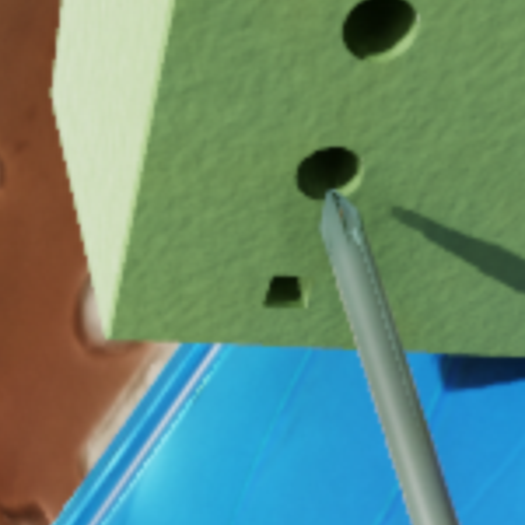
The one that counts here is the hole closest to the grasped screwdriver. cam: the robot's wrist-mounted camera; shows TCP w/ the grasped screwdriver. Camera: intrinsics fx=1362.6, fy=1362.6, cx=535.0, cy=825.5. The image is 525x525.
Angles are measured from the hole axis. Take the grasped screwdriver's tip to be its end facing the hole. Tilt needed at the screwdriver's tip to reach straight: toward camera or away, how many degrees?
Away, 6°
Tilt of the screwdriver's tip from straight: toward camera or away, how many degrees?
Toward, 6°
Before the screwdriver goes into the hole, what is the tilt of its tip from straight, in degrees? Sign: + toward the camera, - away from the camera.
+6°
